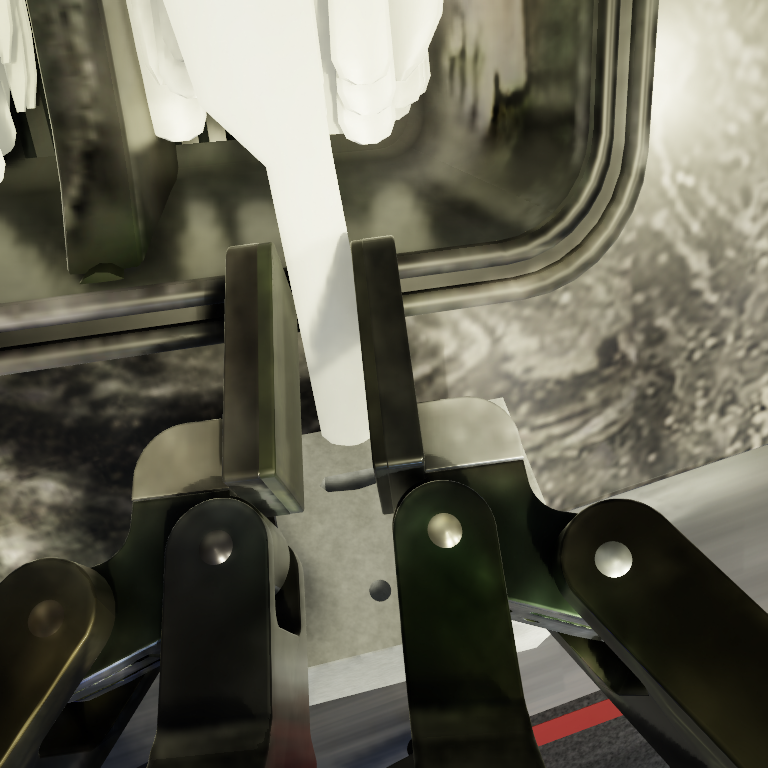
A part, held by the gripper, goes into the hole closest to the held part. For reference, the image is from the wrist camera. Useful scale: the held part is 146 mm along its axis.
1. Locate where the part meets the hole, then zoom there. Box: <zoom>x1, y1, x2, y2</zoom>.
<zoom>230, 260, 520, 550</zoom>
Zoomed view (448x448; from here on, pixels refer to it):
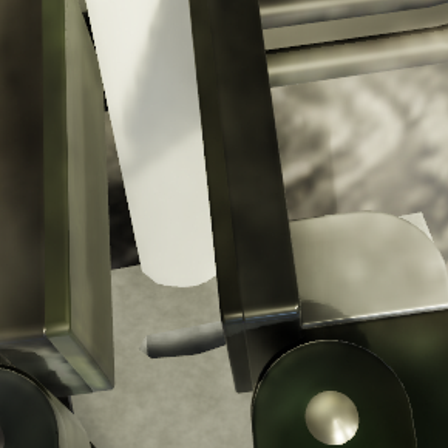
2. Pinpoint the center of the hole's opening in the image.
(191, 340)
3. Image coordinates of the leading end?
(195, 281)
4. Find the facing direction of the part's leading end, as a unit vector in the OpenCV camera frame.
[0.10, 0.62, 0.78]
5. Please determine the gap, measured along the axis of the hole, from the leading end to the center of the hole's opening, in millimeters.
19
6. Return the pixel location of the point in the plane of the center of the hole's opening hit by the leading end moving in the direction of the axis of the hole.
(194, 340)
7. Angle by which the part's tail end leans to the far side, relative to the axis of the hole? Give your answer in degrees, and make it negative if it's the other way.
5
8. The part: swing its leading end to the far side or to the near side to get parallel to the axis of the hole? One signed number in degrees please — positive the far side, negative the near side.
5
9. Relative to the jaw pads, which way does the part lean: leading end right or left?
right
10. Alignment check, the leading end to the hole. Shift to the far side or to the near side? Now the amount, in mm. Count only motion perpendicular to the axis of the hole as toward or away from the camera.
0 mm
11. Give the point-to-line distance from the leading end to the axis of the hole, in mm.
0
